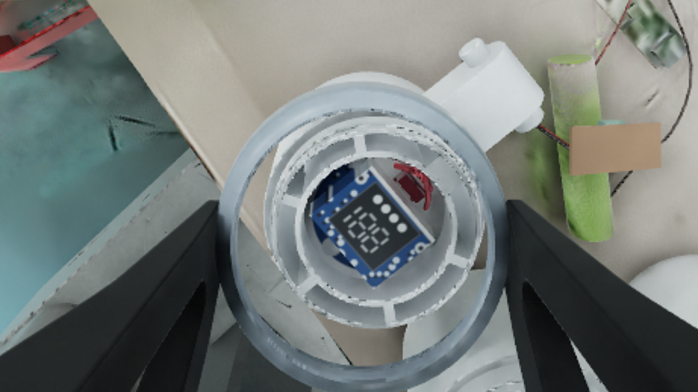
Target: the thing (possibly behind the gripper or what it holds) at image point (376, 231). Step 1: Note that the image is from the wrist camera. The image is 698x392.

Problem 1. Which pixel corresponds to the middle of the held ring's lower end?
(361, 223)
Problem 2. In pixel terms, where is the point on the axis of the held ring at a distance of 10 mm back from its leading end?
(362, 239)
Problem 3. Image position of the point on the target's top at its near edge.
(365, 129)
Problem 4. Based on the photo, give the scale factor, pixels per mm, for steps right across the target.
4.1
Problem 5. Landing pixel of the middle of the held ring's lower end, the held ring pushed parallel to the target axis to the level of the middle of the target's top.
(359, 188)
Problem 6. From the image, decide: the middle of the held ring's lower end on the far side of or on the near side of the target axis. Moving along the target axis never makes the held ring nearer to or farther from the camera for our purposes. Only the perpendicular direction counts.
Near side
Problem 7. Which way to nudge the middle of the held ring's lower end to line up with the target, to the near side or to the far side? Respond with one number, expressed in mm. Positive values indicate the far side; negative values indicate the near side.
11.3
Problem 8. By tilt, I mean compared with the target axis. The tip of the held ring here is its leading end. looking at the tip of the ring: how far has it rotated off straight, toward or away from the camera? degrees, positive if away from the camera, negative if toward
+11.5°
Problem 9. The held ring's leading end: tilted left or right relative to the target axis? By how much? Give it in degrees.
Right, 0.4 degrees
